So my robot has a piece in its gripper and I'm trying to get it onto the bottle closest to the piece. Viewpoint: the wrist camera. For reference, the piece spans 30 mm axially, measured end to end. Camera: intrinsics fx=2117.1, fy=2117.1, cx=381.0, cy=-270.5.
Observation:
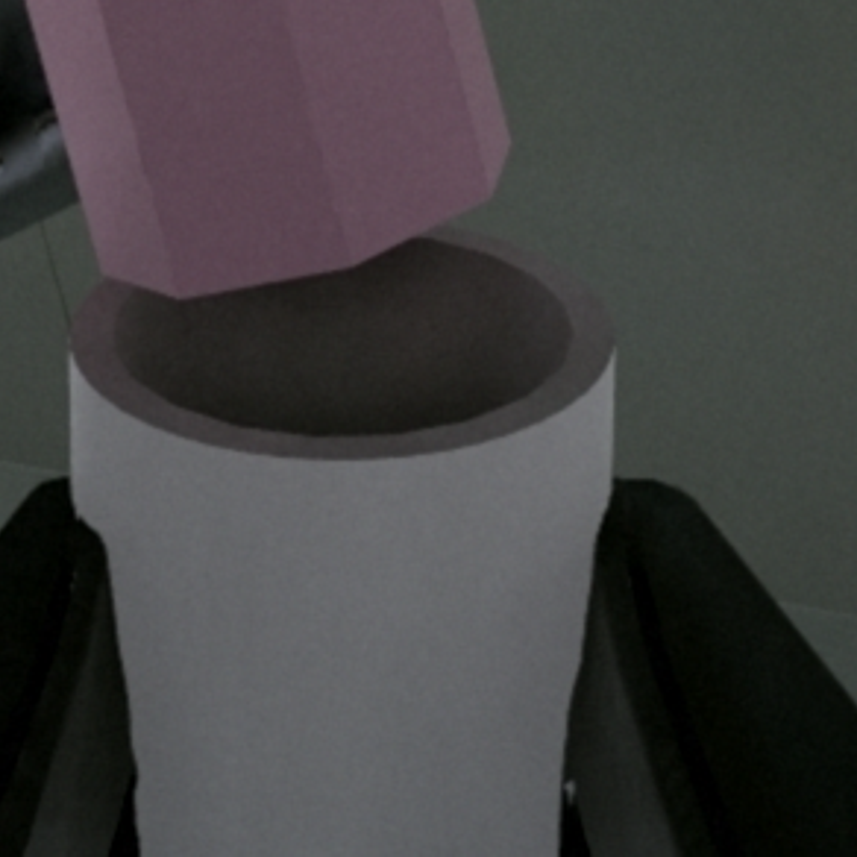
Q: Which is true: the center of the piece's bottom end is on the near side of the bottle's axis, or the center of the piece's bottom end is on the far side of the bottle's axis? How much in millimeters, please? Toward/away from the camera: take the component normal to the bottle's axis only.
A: Near side, 0.2 mm
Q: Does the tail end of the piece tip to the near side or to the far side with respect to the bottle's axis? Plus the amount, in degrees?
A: Far side, 7°
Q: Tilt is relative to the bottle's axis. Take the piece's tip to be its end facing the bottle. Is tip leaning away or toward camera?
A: toward
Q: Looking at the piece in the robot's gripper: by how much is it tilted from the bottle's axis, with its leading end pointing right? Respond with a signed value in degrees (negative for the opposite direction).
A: 15
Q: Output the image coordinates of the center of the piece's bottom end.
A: (342,323)
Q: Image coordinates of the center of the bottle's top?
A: (311,207)
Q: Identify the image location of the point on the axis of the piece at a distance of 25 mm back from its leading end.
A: (340,838)
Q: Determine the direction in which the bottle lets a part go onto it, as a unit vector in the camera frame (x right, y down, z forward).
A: [-0.25, -0.96, -0.08]
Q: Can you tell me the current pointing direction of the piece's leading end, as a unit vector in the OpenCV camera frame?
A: [0.01, -0.99, -0.17]
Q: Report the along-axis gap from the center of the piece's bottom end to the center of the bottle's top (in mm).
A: 5.2 mm
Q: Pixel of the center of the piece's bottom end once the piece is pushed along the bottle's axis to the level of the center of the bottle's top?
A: (311,209)
